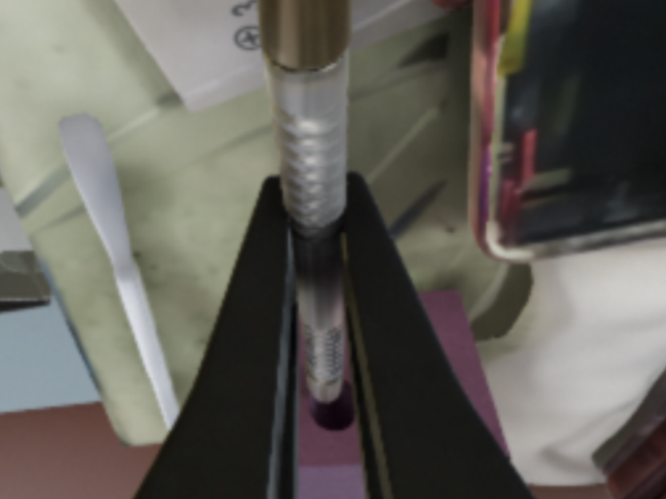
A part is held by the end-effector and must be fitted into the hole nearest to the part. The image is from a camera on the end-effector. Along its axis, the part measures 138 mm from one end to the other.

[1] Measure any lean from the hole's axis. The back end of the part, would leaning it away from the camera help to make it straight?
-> Yes
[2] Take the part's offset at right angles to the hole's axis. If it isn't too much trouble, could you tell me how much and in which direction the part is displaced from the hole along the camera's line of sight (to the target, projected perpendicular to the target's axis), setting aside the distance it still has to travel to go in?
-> 1.8 mm away from the camera
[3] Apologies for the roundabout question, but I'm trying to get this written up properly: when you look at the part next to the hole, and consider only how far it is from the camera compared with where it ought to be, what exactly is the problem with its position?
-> It's too far from the camera
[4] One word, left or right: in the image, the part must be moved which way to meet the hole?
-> right
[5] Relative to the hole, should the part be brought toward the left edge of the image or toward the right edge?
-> It should be brought toward the right edge.
